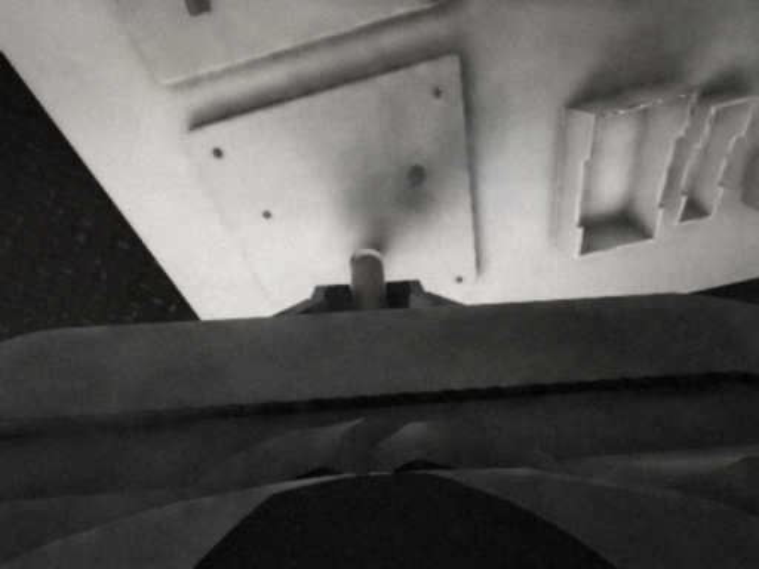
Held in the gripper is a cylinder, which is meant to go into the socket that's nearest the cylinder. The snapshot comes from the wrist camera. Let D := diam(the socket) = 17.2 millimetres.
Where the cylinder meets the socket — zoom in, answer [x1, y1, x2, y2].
[280, 210, 430, 360]
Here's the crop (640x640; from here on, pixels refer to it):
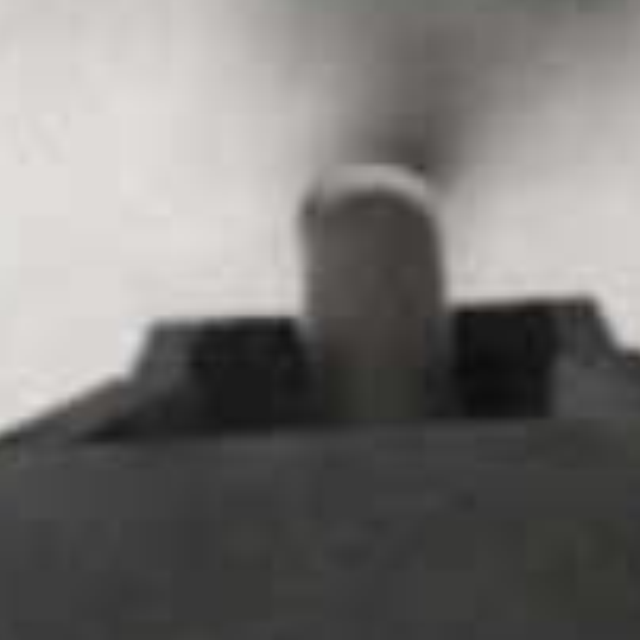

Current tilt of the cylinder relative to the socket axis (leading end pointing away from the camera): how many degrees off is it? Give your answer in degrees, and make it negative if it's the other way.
-2
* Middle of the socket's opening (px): (370, 228)
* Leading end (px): (372, 246)
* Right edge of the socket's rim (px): (442, 222)
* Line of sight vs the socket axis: 31 degrees
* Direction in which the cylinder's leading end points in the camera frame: [-0.06, -0.60, 0.80]
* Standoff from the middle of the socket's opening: 6.7 mm
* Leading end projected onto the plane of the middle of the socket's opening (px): (369, 216)
